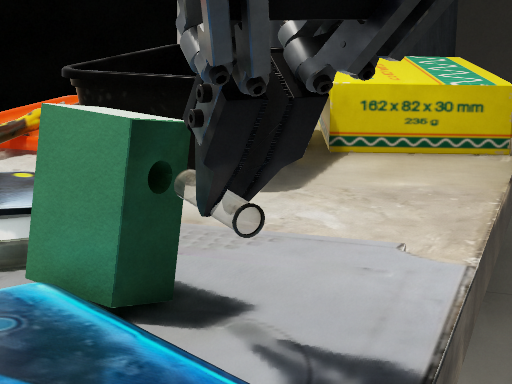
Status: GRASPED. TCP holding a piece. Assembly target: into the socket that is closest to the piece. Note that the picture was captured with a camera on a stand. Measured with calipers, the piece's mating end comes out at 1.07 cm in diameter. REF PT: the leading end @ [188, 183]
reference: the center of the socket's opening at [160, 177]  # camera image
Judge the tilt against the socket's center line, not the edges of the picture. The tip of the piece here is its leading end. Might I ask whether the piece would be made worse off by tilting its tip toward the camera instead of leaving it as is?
No

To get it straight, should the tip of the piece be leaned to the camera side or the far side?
Lean it 17° to the camera side.

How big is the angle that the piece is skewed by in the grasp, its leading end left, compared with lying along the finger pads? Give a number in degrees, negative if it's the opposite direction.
+2
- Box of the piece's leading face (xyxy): [173, 168, 202, 198]
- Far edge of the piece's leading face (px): [201, 187]
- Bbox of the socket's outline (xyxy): [147, 160, 172, 193]
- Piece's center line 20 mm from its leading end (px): [214, 199]
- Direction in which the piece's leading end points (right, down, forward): [-0.48, -0.27, 0.83]
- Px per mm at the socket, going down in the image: 2.8
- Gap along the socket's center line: 13 mm
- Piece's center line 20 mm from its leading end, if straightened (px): [230, 193]
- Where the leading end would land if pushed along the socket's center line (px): [161, 178]
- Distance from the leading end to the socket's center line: 1 mm
